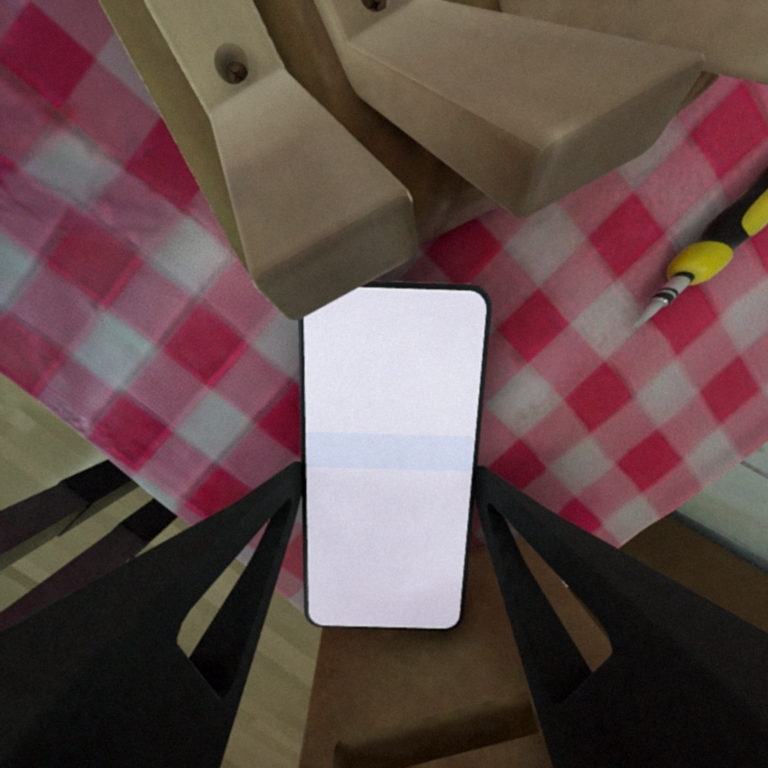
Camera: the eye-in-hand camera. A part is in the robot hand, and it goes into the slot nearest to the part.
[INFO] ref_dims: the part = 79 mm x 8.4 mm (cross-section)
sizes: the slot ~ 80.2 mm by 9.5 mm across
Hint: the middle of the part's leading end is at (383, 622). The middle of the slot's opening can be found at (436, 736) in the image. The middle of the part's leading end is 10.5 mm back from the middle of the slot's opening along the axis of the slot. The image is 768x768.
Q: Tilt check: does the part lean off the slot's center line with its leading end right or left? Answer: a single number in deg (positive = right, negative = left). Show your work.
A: Leading end at (383, 622)
50 mm back along its center line: (386, 533)
If it were straight, that would be at (358, 541)
The difference has a component of 30.0 px right
At about 2.21 px/mm, that's 30.0 / 2.21 = 13.6 mm
Its back end leans asin(13.6 / 50) = 16° that way, so its leading end points left
Answer: -16
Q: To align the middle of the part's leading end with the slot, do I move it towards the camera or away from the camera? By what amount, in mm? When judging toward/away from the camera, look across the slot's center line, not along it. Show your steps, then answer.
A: Leading end at (383, 622), slot at (436, 736)
Gap along the axis ≈ 10.5 mm
Pushed straight in, it lands at (388, 637)
Its miss has a component of 111.0 px away from the camera
Scale that way ≈ 3.13 px/mm
Offset = 111.0 / 3.13 = 35.5 mm
Answer: 35.5 mm towards
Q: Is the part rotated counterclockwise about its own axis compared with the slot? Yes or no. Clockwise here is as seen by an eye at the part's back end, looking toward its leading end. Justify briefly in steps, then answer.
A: Across its leading end, its midline runs from (315, 620) to (451, 624)
Matched to the slot, that would run from (314, 624) to (450, 620)
So it's rolled about 3° clockwise
Answer: no
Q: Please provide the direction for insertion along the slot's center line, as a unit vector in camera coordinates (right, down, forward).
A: [0.23, 0.95, 0.20]
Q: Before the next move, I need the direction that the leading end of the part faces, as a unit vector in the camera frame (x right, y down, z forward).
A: [-0.03, 0.99, 0.14]
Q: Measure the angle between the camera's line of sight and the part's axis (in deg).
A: 36
